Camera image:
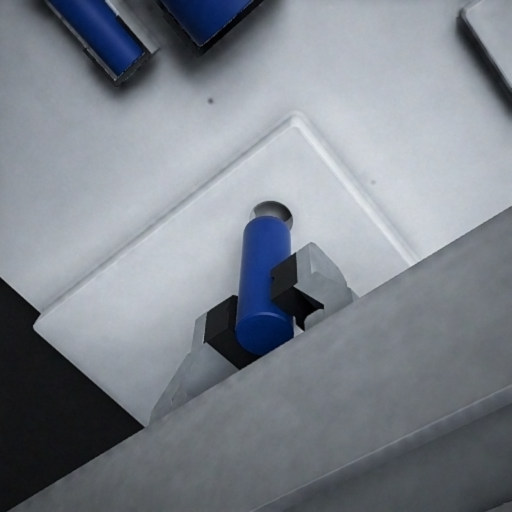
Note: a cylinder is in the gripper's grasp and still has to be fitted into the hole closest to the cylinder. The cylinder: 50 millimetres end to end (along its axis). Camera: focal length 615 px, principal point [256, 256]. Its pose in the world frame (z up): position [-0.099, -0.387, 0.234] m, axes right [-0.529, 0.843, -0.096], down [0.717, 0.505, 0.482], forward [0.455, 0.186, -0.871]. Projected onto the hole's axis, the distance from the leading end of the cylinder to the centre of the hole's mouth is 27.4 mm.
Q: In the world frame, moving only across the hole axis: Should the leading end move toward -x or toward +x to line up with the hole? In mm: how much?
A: +x, 7.0 mm

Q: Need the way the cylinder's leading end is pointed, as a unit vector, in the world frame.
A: [-0.07, -0.12, -0.99]

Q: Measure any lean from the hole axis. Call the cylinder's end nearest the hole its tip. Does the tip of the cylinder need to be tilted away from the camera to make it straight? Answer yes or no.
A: yes

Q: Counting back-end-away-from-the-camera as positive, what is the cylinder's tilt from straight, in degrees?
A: 6 degrees

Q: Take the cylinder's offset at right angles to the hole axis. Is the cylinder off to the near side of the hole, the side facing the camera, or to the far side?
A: near

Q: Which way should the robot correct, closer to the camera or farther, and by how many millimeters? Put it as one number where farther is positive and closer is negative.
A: +7.9 mm

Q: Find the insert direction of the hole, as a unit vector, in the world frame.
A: [0.00, 0.00, -1.00]

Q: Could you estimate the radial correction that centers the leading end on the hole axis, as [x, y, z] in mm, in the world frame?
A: [7.0, 3.7, 0.0]

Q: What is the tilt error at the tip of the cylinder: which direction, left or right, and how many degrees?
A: Left, 5°
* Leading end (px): [266, 235]
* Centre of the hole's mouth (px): [270, 221]
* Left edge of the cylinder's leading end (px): [243, 232]
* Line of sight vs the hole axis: 26°
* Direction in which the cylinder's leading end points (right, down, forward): [0.03, -0.59, 0.81]
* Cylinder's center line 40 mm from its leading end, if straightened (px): [255, 298]
